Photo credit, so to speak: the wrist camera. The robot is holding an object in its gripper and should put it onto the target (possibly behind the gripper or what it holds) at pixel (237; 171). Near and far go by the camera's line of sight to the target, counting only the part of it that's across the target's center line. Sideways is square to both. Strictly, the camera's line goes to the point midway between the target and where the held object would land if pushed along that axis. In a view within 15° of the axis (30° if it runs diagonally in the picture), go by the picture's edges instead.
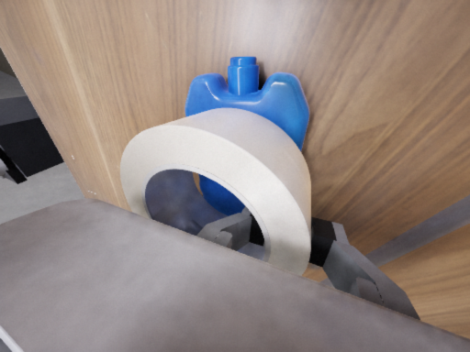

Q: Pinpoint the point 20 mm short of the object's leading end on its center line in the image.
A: (221, 198)
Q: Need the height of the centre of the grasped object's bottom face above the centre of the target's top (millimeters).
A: 6
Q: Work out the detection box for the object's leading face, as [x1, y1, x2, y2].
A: [174, 108, 310, 235]
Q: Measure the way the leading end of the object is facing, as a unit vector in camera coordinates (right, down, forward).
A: [0.38, -0.48, 0.79]
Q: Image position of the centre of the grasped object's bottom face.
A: (232, 184)
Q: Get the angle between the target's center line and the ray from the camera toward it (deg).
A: 38
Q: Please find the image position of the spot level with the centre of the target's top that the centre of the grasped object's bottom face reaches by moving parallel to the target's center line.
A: (234, 180)
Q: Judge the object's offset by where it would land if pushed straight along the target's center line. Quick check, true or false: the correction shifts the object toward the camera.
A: True
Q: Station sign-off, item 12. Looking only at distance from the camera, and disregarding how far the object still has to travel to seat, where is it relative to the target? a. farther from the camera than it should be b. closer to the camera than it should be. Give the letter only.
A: a
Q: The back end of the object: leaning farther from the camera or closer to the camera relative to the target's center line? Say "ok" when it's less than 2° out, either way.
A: Closer
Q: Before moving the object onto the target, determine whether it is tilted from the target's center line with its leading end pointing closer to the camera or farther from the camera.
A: Farther
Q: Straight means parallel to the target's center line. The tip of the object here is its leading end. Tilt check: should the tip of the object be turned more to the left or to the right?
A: left
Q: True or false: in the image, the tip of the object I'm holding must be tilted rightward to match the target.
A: False
